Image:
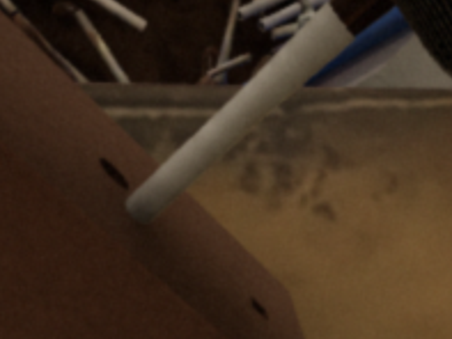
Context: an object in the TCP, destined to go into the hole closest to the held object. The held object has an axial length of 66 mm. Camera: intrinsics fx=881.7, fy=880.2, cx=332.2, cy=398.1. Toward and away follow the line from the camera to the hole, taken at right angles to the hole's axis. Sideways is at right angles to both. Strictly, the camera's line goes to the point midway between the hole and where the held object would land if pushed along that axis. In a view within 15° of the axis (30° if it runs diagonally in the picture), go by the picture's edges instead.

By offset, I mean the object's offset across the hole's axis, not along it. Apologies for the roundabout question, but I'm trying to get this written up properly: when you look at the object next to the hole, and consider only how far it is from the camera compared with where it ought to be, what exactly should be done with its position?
Move it farther from the camera
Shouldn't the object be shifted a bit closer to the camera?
No
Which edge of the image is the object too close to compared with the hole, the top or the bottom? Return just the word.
bottom
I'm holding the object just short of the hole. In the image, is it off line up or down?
down
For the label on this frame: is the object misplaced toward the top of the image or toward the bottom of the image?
Bottom
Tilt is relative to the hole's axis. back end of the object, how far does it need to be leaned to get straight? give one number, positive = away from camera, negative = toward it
+7°
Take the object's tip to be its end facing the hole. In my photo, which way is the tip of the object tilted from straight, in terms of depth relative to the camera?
Away from the camera
